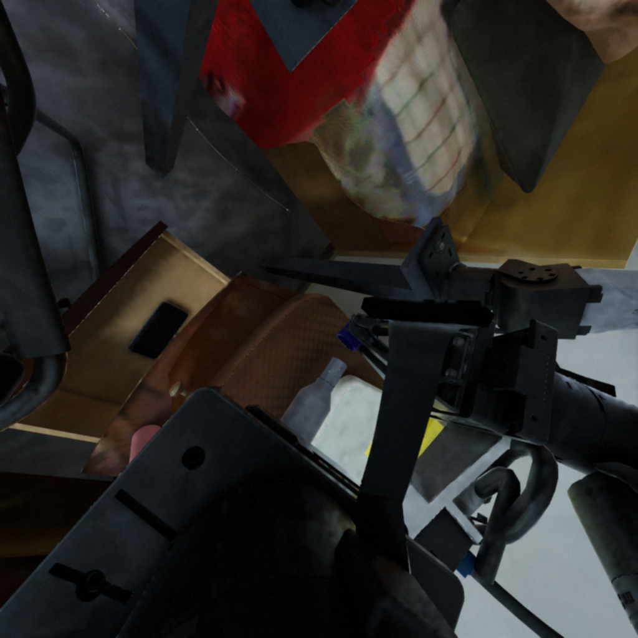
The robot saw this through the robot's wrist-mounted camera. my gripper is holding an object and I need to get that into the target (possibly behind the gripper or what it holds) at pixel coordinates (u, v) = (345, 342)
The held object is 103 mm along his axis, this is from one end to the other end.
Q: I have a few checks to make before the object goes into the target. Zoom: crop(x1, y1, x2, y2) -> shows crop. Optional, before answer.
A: crop(270, 310, 390, 430)
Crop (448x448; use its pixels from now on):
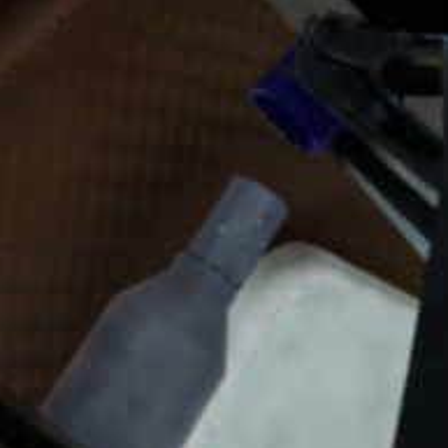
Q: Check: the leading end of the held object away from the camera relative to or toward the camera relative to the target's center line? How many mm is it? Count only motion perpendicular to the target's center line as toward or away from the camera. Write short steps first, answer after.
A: Leading end at (260, 194), target at (283, 120)
Gap along the axis ≈ 10.9 mm
Pushed straight in, it lands at (295, 156)
Its miss has a component of 17.2 px away from the camera
Scale that way ≈ 1.22 px/mm
Offset = 17.2 / 1.22 = 14.1 mm
Answer: away, 14.1 mm
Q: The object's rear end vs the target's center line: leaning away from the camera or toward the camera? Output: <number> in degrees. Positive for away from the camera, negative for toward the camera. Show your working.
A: If it were straight, the object would be seen about 80° from end-on
It's seen about 76° from end-on
Its rear end leans 80 - 76 = 4° toward the camera, so its leading end points away from the camera
Answer: -4
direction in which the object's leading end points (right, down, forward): [0.55, -0.76, 0.33]
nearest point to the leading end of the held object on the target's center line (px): (245, 161)
